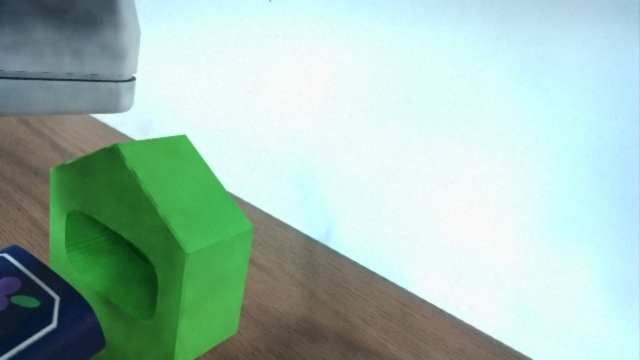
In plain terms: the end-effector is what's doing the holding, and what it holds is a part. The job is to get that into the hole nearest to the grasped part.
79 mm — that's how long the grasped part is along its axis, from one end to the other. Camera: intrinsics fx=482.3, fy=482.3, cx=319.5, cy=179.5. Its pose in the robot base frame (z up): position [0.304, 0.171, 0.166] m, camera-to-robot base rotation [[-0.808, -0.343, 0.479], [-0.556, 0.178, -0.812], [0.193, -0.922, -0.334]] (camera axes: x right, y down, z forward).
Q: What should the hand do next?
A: Tilt the part's back end 13° toward the top of the picture and 10° nearer to the camera, pivoting on its leading end. Shift the part 3 mm toward the top of the picture and 6 mm nearer to the camera. Then push it straight in.
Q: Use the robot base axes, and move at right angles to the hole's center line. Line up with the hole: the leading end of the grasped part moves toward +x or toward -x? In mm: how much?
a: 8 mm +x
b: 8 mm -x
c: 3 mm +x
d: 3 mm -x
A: d
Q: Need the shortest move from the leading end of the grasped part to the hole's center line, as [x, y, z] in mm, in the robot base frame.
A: [-3.1, 0.0, 6.3]
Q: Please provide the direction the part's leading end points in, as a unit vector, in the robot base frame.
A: [0.00, -0.96, 0.28]
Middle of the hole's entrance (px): (107, 263)
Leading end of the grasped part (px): (58, 293)
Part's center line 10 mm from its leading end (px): (19, 317)
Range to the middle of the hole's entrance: 14.6 cm
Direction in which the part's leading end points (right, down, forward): [0.59, -0.43, 0.69]
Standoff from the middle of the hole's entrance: 12 mm
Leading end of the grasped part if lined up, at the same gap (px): (65, 278)
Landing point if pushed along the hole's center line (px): (99, 278)
